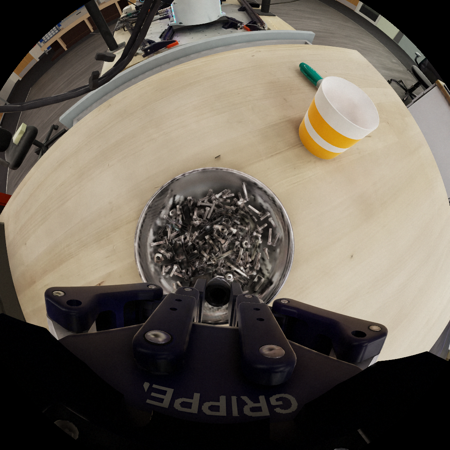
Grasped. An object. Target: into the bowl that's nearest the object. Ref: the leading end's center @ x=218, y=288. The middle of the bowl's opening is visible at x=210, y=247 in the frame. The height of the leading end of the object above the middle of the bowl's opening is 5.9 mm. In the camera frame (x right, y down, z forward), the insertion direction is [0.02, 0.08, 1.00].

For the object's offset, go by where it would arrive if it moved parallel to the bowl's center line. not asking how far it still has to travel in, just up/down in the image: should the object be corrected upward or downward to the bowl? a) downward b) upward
b

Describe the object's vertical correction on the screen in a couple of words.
Move it up
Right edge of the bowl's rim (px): x=291, y=246
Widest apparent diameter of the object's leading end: 25 px
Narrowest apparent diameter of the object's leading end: 23 px
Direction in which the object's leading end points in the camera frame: [0.02, 0.02, 1.00]
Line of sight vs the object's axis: 19.6°
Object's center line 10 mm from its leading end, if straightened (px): x=217, y=292
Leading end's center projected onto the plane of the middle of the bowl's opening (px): x=219, y=286
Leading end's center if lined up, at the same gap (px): x=210, y=247
